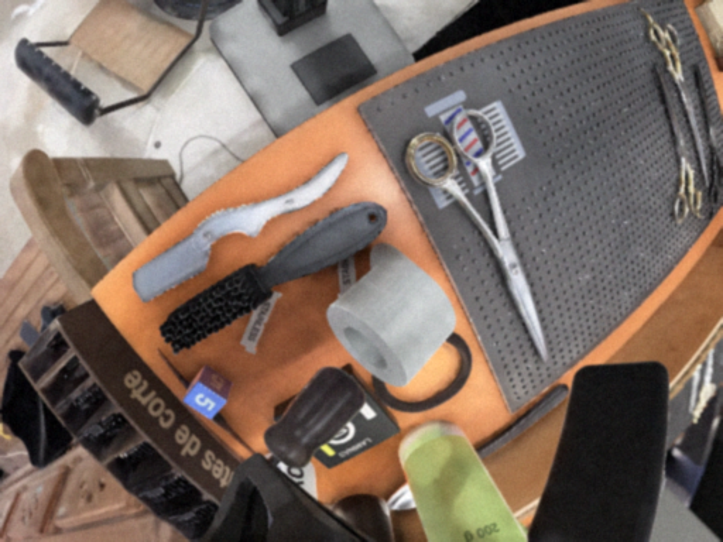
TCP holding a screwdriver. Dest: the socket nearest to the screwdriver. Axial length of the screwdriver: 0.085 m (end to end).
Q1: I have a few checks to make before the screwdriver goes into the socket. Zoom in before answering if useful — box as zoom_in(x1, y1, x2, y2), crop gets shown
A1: zoom_in(230, 290, 440, 500)
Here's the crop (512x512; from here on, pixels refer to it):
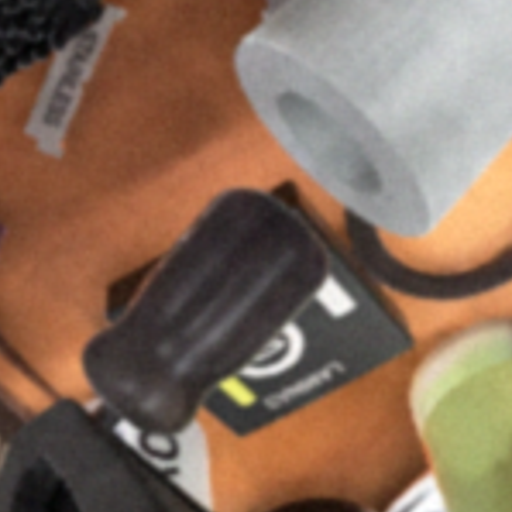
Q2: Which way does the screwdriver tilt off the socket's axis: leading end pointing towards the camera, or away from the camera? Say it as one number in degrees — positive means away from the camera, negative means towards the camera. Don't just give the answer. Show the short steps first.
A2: If it were straight, the screwdriver would be seen about 77° from end-on
It's seen about 80° from end-on
Its back end leans 80 - 77 = 3° away from the camera, so its leading end points towards the camera
So: -3
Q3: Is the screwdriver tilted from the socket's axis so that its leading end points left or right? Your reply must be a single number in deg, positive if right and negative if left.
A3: -4
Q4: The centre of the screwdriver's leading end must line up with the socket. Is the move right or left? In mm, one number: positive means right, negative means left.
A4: -4.7
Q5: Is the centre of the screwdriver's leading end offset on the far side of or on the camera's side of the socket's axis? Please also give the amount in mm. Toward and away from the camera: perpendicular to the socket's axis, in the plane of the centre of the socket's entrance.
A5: Far side, 2.4 mm
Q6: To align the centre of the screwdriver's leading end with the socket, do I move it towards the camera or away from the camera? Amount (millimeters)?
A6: Towards, 2.4 mm
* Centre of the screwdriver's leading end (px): [290, 216]
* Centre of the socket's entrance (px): [327, 144]
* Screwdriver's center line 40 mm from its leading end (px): [142, 379]
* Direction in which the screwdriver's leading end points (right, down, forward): [0.63, -0.65, 0.42]
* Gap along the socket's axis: 14.0 mm
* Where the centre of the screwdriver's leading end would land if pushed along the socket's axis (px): [342, 164]
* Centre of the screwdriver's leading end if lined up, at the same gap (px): [274, 196]
